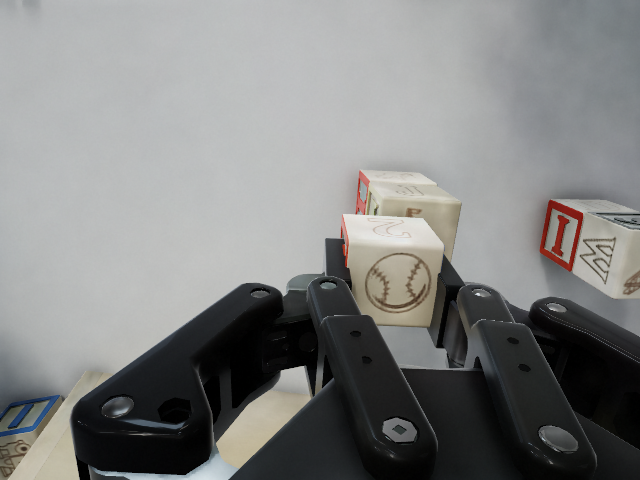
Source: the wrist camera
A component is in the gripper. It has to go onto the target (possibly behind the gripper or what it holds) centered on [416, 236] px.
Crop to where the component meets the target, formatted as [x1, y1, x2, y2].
[230, 110, 520, 400]
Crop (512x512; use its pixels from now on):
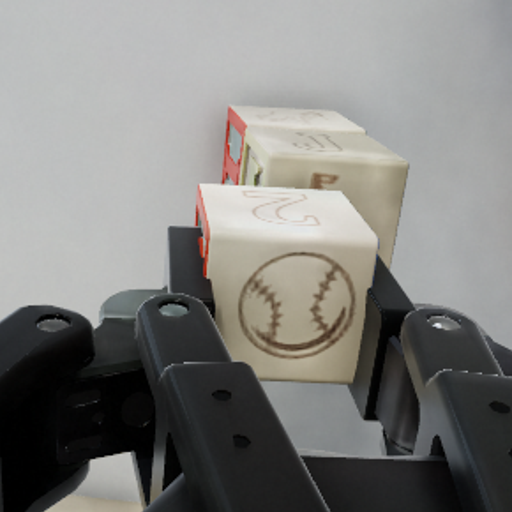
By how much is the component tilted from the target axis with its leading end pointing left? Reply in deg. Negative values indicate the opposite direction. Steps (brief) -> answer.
Leading end at (262, 251)
30 mm back along its center line: (285, 312)
If it were straight, that would be at (293, 308)
The difference has a component of 8.3 px left
At about 5.48 px/mm, that's 8.3 / 5.48 = 1.5 mm
Its rear end leans asin(1.5 / 30) = 3° that way, so its leading end points right
=> -3
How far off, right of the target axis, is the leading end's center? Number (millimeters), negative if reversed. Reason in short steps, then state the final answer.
Leading end at (262, 251), target at (330, 224)
Gap along the axis ≈ 2.5 mm
Pushed straight on, it lands at (260, 247)
Its miss has a component of 68.8 px left
Scale that way ≈ 4.53 px/mm
Offset = 68.8 / 4.53 = 15.2 mm
=> -15.2
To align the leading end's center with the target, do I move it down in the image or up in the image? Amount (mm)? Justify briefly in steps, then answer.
Leading end at (262, 251), target at (330, 224)
Gap along the axis ≈ 2.5 mm
Pushed straight on, it lands at (260, 247)
Its miss has a component of 22.3 px down in the image
Scale that way ≈ 4.35 px/mm
Offset = 22.3 / 4.35 = 5.1 mm
=> Up, 5.1 mm
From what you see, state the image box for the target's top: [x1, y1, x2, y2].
[251, 151, 411, 291]
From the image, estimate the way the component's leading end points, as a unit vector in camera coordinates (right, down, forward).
[-0.02, -0.34, 0.94]
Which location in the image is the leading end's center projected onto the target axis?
(333, 227)
